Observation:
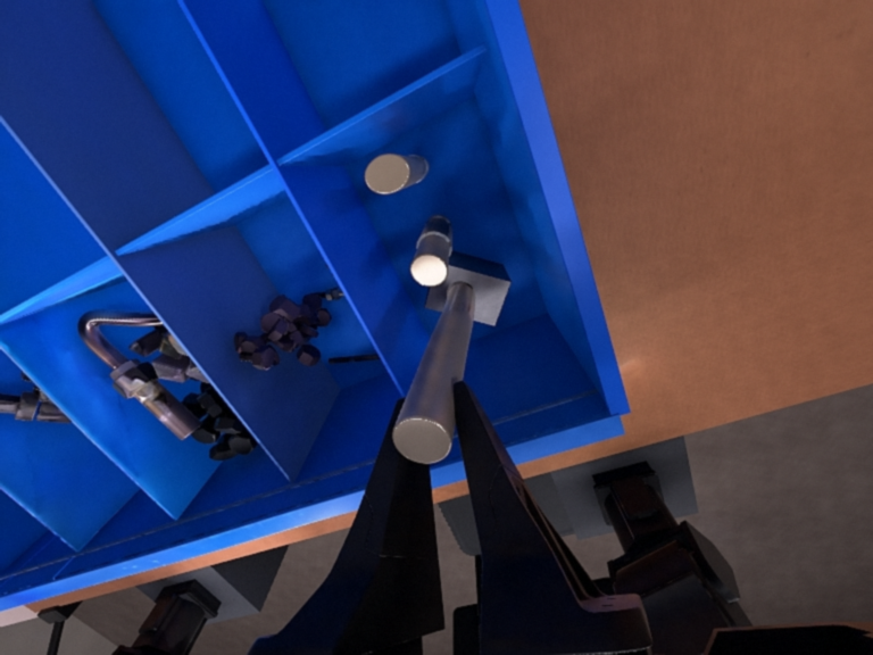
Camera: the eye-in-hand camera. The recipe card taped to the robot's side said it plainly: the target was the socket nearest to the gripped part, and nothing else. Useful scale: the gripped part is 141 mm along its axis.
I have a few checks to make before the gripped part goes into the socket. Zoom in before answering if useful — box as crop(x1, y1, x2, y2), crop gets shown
crop(410, 230, 530, 350)
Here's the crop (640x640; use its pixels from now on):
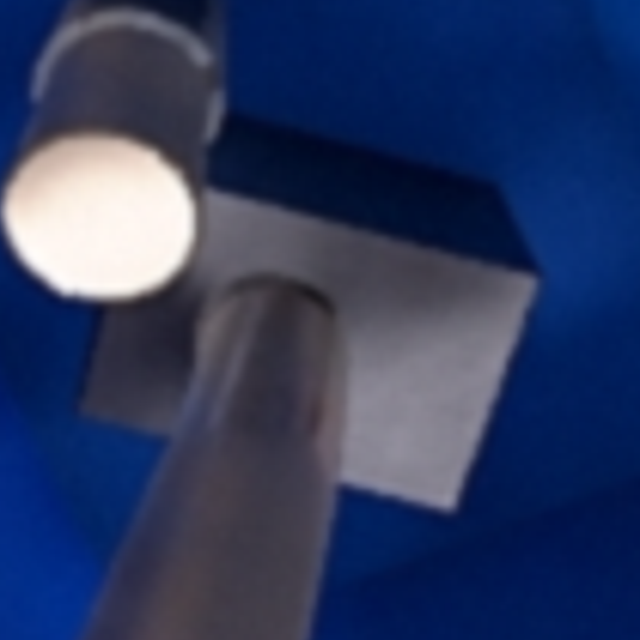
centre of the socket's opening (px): (269, 343)
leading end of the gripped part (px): (277, 352)
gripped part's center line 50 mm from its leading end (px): (233, 508)
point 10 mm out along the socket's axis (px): (271, 369)
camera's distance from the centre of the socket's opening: 25.4 cm
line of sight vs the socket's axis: 19°
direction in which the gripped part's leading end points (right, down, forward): [0.15, -0.40, 0.91]
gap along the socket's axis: 15.8 mm
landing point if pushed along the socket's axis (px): (274, 312)
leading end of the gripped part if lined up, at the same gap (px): (272, 385)
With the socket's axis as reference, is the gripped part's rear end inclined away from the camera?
no
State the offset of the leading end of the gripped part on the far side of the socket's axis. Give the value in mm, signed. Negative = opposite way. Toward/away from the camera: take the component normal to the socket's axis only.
-4.3
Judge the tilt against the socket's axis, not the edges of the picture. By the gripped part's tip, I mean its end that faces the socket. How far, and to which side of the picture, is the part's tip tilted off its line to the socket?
6° to the right
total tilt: 7°
